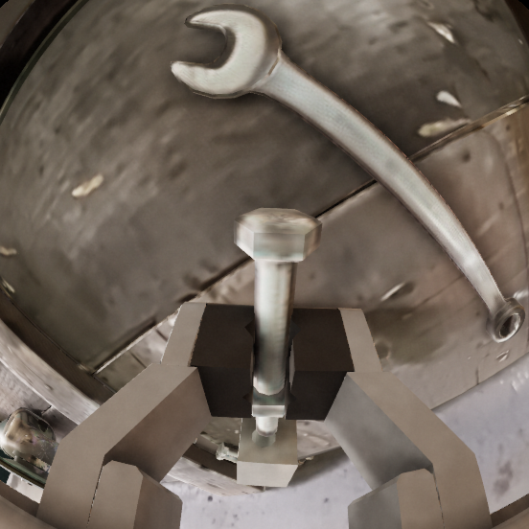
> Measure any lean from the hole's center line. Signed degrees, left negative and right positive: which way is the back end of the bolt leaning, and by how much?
-4°
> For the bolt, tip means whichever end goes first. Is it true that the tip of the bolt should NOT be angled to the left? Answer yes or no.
no
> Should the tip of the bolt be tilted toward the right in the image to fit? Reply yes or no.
no
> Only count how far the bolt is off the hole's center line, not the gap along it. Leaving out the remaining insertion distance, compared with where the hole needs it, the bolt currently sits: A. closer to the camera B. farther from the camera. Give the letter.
B
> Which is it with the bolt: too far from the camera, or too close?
Too far from the camera, 1 mm.
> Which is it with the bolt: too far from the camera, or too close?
Too far from the camera, 1 mm.
